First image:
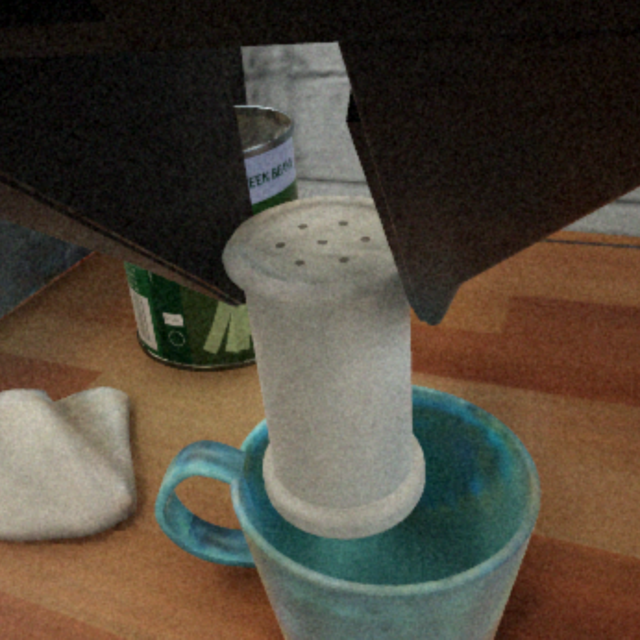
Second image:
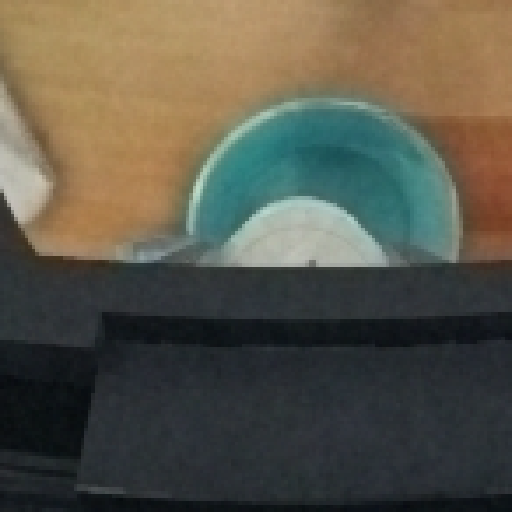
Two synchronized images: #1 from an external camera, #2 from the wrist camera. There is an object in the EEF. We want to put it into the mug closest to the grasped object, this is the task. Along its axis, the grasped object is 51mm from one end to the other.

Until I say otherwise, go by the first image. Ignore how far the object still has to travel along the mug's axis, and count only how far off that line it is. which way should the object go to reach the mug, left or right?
right

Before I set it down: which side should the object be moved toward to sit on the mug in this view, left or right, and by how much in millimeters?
Right, 6.8 millimeters

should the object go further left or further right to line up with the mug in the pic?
further right

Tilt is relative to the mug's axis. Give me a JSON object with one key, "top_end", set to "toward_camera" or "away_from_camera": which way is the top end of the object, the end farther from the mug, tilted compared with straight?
{"top_end": "toward_camera"}

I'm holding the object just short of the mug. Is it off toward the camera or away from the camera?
It's off toward the camera.

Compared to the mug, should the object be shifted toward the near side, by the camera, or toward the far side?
Toward the far side, 6.5 mm.

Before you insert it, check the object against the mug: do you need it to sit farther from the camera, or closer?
Farther
